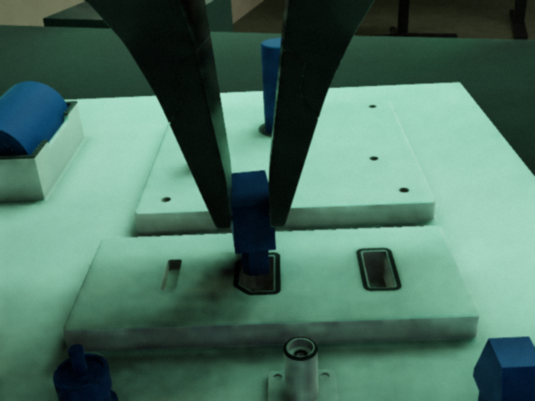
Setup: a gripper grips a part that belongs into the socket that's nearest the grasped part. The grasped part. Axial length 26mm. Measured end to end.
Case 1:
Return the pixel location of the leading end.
[253, 260]
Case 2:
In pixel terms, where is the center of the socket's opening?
[257, 272]
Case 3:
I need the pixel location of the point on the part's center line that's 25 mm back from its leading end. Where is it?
[249, 191]
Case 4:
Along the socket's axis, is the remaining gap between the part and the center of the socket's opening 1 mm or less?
Yes
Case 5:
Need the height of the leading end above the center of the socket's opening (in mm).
0.8 mm
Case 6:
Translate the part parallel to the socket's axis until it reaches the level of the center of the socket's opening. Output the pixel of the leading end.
[253, 262]
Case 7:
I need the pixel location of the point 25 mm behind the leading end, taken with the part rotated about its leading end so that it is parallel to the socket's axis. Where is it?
[248, 190]
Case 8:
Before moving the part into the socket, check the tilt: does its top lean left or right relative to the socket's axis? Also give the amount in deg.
0°
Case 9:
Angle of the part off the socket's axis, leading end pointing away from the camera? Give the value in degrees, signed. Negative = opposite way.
2
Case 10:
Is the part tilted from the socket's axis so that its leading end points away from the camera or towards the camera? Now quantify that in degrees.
Away, 2°
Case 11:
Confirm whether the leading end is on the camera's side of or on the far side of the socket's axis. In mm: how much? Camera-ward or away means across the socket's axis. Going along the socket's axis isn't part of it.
Far side, 6.2 mm
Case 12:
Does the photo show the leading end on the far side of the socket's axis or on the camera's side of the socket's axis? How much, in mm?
Far side, 6.2 mm
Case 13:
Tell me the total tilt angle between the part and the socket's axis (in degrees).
2°
